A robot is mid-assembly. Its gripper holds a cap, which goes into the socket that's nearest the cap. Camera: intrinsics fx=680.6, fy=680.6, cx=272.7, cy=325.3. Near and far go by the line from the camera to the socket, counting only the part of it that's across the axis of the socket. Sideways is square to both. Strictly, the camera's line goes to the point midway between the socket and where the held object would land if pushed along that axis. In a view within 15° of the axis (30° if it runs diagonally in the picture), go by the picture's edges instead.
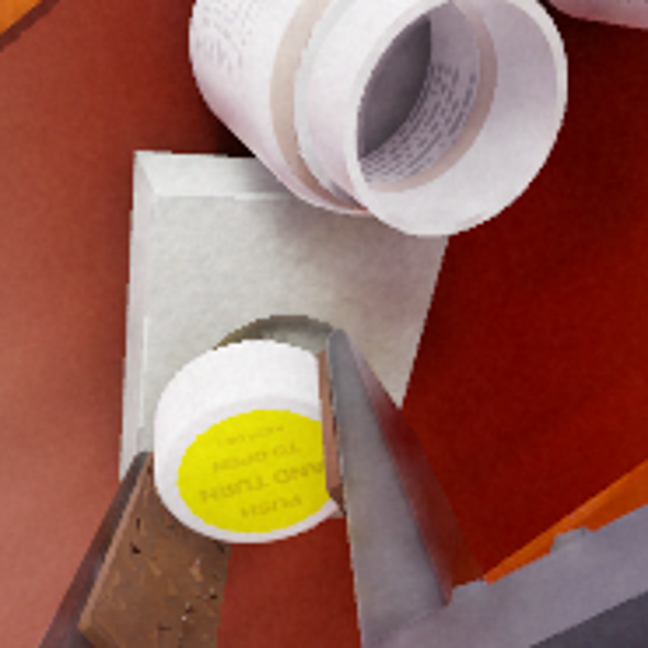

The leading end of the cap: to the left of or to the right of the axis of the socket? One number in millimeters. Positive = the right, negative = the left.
-7
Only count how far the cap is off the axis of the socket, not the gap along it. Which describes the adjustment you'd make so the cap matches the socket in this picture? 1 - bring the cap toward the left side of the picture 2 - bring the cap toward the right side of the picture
2
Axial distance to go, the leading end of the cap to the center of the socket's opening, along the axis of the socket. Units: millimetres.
17 mm
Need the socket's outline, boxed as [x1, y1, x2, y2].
[187, 315, 356, 461]
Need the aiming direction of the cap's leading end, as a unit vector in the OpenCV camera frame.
[-0.13, -0.53, 0.84]
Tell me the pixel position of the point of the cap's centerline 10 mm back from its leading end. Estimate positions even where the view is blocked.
(258, 455)
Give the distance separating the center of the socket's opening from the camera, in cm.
15.5 cm
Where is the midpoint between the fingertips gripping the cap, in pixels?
(272, 446)
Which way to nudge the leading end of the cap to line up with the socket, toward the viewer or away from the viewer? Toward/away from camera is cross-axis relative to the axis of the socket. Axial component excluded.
Away
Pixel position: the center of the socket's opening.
(275, 392)
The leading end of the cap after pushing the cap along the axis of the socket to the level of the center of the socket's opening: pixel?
(230, 372)
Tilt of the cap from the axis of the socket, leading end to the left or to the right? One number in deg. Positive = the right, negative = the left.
10
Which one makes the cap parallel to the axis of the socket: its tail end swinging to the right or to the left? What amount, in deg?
10° right
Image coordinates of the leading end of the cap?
(252, 420)
